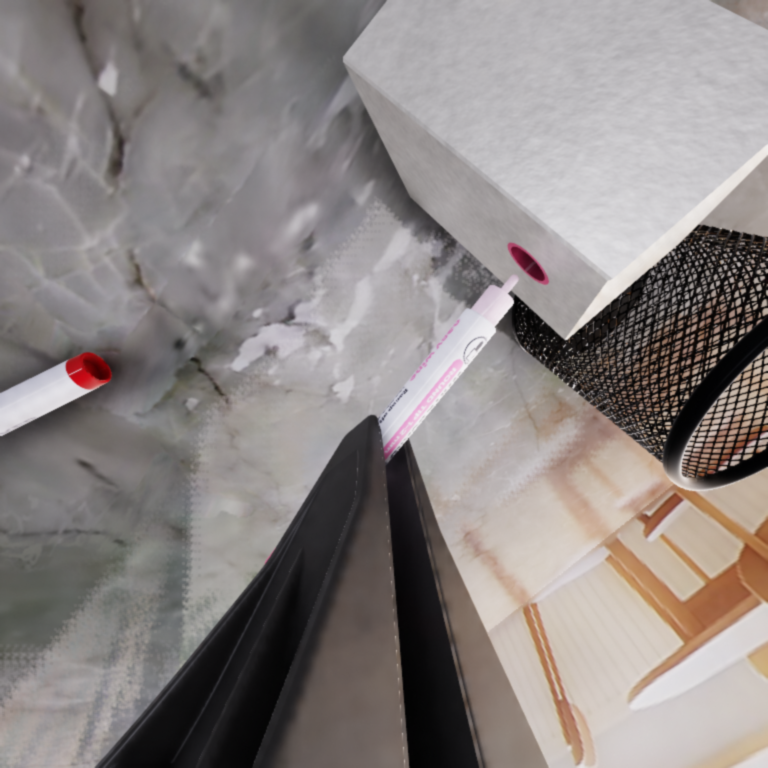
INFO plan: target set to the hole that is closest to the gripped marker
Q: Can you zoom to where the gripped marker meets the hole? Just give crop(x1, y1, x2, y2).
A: crop(380, 190, 590, 400)
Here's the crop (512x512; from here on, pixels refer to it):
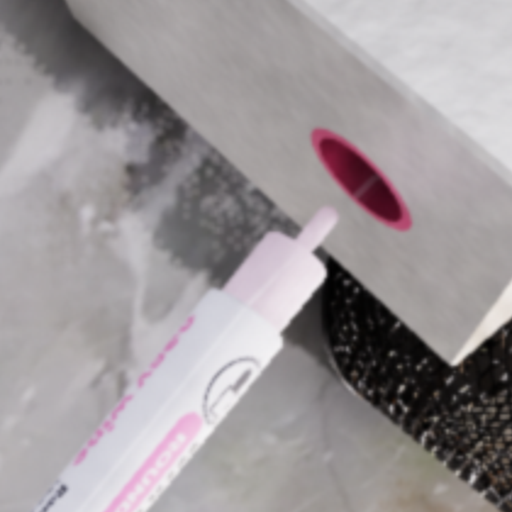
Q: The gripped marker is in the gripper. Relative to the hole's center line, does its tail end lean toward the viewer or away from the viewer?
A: toward
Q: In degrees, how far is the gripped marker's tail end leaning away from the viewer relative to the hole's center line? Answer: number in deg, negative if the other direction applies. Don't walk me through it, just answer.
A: -6
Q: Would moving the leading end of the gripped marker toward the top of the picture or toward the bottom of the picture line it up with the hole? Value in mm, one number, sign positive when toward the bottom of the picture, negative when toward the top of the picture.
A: -0.3
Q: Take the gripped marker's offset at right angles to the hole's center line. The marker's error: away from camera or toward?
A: Away from the camera.
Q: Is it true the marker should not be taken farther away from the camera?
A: Yes
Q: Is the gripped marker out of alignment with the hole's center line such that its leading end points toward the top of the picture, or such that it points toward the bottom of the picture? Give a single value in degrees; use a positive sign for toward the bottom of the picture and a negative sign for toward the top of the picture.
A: -8
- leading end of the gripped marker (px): (333, 208)
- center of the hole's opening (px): (359, 180)
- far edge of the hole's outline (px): (348, 191)
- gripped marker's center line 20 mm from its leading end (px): (212, 357)
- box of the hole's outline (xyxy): [319, 137, 401, 221]
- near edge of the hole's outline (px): (372, 168)
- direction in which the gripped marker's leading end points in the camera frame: [0.62, -0.78, -0.10]
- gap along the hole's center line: 3.2 mm
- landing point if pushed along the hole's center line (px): (357, 186)
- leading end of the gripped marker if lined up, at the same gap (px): (335, 203)
